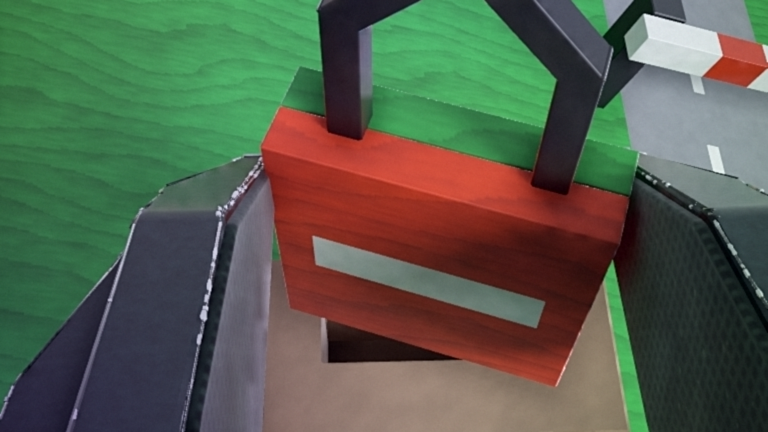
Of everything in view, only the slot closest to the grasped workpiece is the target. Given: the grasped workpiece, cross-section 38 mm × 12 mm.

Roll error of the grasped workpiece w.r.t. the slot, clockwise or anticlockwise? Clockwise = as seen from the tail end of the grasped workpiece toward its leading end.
clockwise

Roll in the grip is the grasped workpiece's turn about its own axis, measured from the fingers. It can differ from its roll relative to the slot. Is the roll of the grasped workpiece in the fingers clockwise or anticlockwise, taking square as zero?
clockwise

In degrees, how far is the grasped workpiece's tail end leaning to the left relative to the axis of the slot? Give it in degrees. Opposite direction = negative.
0

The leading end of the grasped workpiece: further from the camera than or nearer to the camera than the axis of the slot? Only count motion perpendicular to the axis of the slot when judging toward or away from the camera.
nearer

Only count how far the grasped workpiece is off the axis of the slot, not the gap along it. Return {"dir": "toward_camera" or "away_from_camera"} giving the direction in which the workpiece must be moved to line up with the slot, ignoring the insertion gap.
{"dir": "away_from_camera"}

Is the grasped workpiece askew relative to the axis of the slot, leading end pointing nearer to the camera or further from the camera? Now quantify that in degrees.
nearer, 1 deg

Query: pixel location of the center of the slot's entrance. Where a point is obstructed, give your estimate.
(442, 321)

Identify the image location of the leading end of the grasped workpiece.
(431, 309)

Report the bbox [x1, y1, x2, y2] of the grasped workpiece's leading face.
[288, 238, 574, 388]

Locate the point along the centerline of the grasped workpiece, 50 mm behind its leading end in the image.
(458, 72)

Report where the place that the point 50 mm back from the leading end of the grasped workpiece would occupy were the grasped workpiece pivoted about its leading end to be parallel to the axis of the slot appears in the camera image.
(459, 77)

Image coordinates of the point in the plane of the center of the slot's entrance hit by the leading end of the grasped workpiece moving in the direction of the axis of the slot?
(424, 366)

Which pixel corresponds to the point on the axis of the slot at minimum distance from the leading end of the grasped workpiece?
(451, 261)
